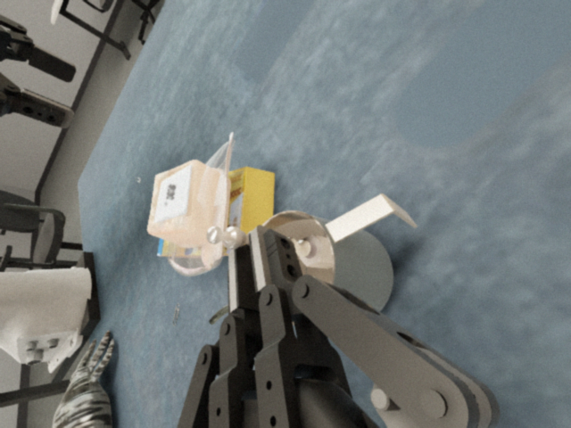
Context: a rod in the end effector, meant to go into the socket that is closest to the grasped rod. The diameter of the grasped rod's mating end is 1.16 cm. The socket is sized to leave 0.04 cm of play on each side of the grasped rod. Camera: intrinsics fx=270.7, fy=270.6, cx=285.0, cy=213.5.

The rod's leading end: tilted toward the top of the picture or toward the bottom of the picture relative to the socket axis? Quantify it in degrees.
up, 1°
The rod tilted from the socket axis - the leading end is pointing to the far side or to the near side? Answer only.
far side
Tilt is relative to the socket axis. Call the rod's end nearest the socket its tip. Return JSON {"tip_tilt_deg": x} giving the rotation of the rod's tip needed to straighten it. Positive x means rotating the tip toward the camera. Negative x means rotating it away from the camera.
{"tip_tilt_deg": 2}
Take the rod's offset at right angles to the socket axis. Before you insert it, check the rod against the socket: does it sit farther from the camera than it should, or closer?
Closer
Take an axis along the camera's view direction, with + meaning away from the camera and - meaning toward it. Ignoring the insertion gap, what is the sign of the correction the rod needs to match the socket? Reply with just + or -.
+
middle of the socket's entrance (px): [309, 250]
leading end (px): [304, 248]
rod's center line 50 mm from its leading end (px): [254, 240]
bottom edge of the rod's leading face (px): [302, 256]
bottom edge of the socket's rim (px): [308, 258]
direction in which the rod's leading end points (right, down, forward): [0.61, 0.18, 0.77]
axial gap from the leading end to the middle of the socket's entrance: 1.29 cm
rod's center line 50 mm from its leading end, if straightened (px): [253, 238]
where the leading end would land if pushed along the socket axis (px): [314, 250]
